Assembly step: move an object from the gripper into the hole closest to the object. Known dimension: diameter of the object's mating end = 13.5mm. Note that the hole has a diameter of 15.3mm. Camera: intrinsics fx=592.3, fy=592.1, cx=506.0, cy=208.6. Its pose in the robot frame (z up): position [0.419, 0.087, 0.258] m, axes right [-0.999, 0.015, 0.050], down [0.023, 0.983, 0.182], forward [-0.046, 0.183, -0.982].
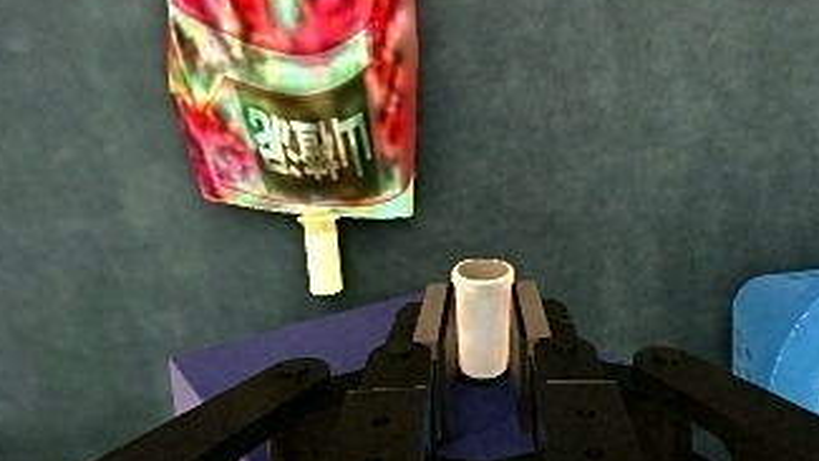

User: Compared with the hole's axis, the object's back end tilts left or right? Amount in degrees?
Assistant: 0.9° right
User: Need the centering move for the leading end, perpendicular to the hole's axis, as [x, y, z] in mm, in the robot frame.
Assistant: [0.5, 0.0, -5.4]
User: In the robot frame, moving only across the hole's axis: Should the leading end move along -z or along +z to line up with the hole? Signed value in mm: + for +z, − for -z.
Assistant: -5.4
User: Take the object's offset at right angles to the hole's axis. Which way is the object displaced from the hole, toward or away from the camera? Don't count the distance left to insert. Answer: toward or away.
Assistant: toward
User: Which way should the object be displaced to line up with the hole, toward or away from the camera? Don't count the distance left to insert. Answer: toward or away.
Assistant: away
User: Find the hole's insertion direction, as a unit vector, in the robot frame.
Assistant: [0.00, 1.00, 0.00]
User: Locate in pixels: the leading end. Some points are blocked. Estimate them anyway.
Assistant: (483,365)
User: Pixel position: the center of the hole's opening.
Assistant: (482,373)
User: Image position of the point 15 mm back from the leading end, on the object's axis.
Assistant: (483,314)
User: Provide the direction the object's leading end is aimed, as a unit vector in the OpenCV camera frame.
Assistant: [-0.01, 0.95, 0.32]
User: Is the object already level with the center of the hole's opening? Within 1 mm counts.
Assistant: No
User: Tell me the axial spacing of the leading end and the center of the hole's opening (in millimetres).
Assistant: 4.7
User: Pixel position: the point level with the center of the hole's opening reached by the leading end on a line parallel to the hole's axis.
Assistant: (483,382)
